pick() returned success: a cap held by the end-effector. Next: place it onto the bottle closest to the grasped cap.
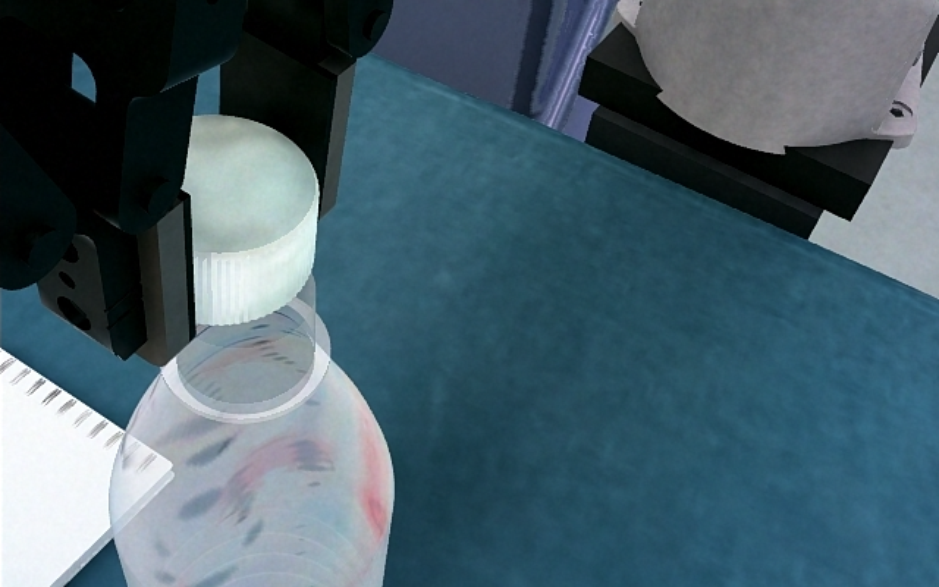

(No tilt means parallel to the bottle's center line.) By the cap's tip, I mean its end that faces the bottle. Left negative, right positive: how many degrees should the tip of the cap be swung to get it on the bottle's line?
3°
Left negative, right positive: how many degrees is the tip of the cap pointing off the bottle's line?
-3°
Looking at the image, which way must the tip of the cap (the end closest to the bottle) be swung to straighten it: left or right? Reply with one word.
right
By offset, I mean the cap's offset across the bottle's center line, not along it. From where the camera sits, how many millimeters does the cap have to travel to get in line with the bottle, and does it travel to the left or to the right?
3 mm, to the right
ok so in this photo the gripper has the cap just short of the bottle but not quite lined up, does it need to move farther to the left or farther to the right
farther to the right
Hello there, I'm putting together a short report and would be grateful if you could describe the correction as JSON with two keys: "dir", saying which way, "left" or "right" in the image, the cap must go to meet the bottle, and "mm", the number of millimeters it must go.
{"dir": "right", "mm": 3}
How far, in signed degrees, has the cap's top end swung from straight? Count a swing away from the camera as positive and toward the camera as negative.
-3°
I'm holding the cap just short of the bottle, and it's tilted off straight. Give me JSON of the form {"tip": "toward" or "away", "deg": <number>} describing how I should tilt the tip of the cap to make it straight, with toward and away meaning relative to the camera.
{"tip": "toward", "deg": 3}
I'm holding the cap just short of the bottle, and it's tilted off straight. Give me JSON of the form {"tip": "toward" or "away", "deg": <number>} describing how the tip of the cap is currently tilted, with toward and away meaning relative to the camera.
{"tip": "away", "deg": 3}
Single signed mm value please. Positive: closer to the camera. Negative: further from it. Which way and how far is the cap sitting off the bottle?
-3
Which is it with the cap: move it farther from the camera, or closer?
Move it closer to the camera, 3 mm.
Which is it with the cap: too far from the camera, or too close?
Too far from the camera, 3 mm.
